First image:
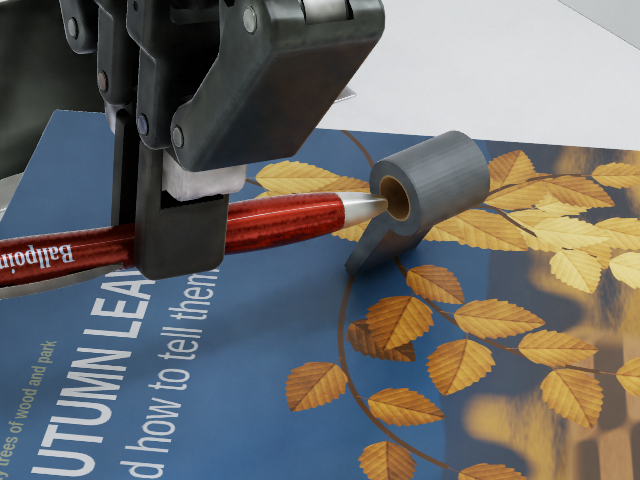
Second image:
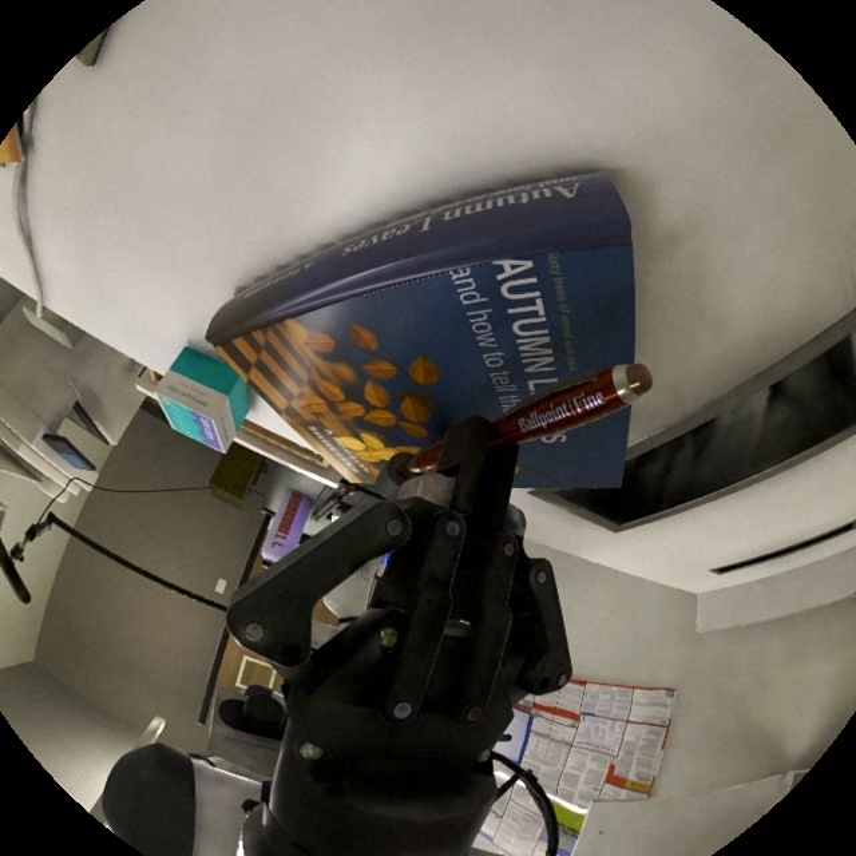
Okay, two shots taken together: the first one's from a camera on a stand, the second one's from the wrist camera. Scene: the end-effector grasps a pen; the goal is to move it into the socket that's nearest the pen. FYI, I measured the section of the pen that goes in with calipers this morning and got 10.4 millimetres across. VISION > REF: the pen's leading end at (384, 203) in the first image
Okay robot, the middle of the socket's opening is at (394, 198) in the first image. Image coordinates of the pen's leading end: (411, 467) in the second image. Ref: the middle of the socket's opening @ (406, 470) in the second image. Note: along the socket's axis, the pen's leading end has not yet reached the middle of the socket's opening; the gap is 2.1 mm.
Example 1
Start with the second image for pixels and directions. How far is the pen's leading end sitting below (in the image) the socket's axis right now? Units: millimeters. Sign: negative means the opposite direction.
-1.1

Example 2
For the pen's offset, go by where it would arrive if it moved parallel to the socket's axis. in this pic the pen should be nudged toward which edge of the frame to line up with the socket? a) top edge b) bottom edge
b

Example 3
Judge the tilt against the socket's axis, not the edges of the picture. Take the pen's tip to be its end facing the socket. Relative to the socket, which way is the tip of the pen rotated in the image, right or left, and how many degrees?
Left, 7 degrees

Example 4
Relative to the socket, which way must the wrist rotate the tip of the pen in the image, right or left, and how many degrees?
Right, 7 degrees

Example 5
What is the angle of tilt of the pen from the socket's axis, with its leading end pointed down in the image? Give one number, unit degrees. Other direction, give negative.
-10

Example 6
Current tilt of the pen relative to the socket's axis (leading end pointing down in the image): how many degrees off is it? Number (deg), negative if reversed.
-10
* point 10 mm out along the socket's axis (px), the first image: (365, 211)
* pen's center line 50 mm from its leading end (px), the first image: (216, 231)
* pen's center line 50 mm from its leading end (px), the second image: (462, 447)
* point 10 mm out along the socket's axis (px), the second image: (412, 463)
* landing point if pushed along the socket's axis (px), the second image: (409, 468)
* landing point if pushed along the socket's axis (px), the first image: (391, 200)

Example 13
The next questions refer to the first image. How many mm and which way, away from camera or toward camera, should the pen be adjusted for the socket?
2.1 mm toward the camera.
